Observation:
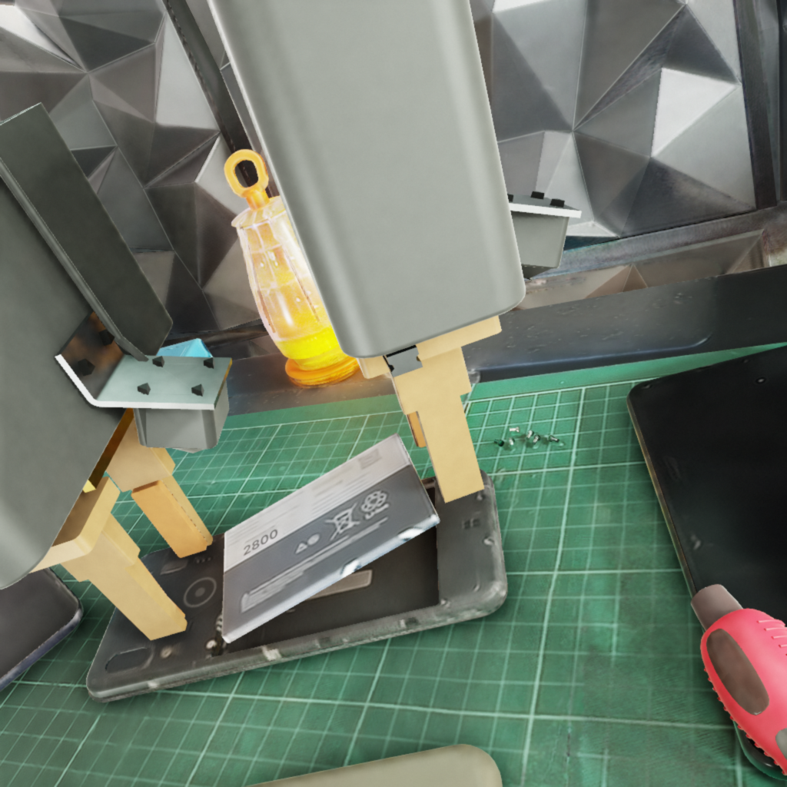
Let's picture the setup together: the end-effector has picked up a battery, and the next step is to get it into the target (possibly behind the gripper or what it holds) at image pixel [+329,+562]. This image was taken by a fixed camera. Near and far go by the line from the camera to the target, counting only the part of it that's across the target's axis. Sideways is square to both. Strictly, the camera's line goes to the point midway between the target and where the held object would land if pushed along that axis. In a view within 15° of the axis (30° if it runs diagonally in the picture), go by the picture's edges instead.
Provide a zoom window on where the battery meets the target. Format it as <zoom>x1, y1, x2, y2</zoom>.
<zoom>210, 330, 610, 730</zoom>
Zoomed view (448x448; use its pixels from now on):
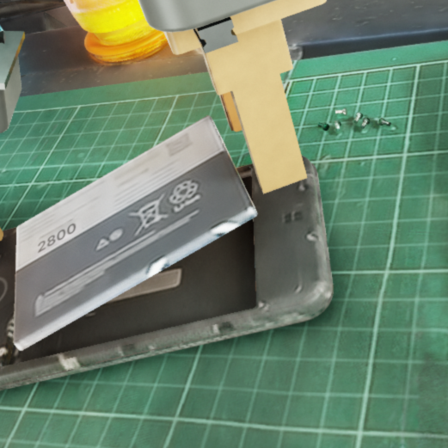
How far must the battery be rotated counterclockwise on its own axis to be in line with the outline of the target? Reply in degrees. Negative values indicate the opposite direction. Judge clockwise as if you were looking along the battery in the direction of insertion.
-14
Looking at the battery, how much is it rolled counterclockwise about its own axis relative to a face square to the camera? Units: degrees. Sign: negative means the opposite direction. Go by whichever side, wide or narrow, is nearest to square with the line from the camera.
-15
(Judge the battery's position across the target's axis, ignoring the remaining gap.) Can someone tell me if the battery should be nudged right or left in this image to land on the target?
It should be nudged left.
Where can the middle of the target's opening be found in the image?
[133, 260]
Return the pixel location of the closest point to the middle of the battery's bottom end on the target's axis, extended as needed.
[113, 224]
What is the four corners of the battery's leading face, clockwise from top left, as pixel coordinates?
[22, 233], [218, 119], [259, 215], [18, 353]
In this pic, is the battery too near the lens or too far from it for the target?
Too near
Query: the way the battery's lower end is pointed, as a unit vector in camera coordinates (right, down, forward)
[0.48, 0.77, 0.43]
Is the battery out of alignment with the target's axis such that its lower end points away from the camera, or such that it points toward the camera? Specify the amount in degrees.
Toward, 6°
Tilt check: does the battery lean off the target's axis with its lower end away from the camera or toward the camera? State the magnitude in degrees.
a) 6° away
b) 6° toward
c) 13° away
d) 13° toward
b
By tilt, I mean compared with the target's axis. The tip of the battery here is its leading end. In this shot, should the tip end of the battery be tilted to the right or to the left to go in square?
It should be tilted to the left.
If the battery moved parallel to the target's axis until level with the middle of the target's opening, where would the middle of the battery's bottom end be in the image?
[147, 261]
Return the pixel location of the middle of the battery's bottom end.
[127, 225]
